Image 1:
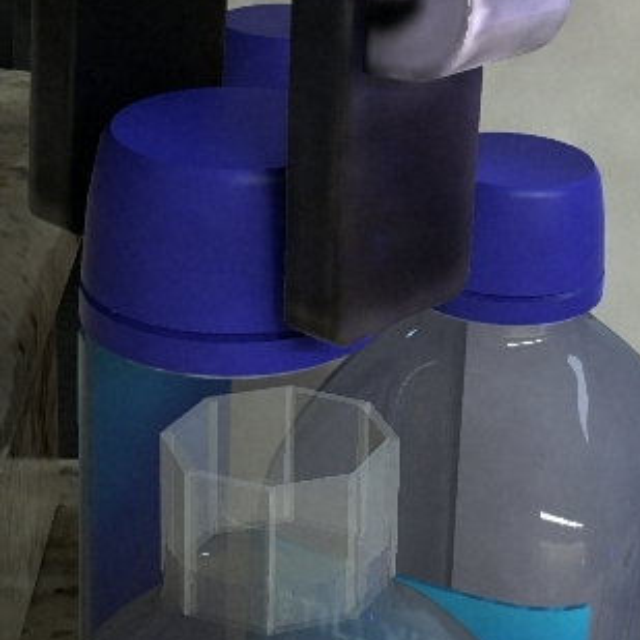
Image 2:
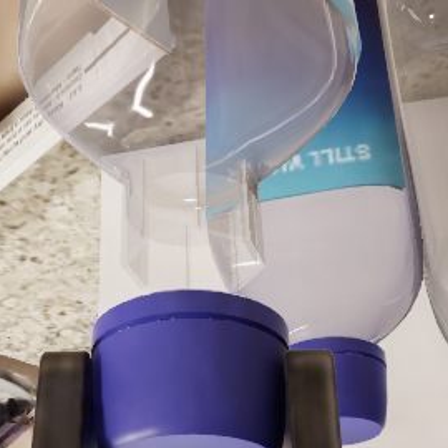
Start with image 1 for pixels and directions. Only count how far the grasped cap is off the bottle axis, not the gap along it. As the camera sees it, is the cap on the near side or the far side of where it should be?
the near side

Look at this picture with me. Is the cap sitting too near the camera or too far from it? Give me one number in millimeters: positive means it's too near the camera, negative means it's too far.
+5.7 mm

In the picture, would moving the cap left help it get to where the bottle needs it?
No

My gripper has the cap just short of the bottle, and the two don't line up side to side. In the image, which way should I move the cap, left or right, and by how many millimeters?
Right, 5.0 mm
